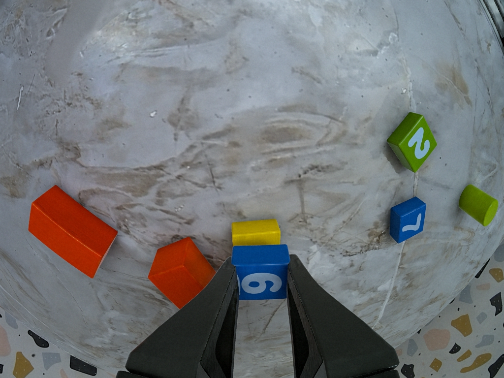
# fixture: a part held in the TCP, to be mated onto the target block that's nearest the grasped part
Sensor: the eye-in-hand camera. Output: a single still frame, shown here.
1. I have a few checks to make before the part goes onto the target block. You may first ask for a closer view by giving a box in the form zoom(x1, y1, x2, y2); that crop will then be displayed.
zoom(200, 190, 330, 320)
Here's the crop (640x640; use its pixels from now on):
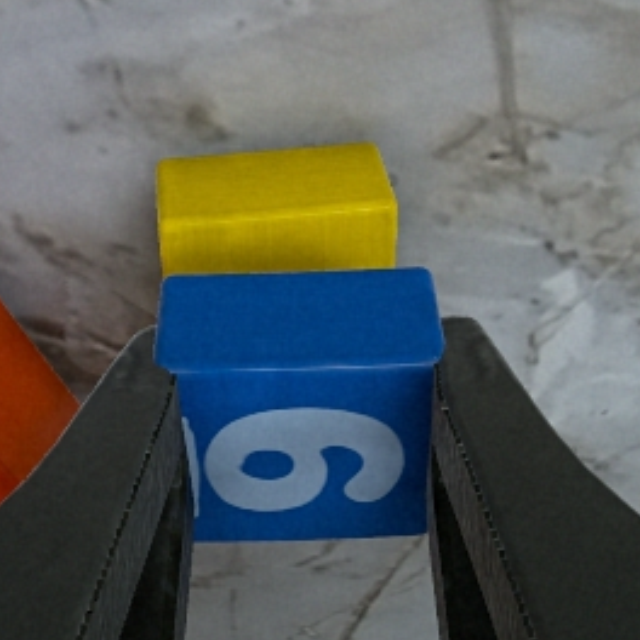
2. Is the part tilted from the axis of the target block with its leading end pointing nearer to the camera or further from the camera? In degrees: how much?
0°
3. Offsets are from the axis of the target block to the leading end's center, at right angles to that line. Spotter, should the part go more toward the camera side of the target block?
No
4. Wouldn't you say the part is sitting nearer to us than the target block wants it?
Yes
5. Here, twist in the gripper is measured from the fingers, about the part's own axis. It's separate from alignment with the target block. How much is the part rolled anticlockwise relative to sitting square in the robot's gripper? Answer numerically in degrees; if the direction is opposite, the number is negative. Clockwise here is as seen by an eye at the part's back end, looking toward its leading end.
-1
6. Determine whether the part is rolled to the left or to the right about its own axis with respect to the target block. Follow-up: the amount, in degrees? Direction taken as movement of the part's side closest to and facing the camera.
0°
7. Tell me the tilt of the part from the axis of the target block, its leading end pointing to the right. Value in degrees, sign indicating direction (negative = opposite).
6
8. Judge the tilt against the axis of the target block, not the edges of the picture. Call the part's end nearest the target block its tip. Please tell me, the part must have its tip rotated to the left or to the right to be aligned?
To the left.
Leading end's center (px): (298, 362)
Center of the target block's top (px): (282, 307)
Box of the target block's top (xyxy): [157, 204, 400, 396]
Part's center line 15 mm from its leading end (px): (302, 465)
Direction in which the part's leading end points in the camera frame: [0.01, -0.44, 0.90]
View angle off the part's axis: 45°
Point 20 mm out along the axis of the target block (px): (303, 421)
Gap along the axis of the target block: 17 mm
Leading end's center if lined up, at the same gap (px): (299, 400)
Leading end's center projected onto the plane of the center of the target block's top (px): (281, 270)
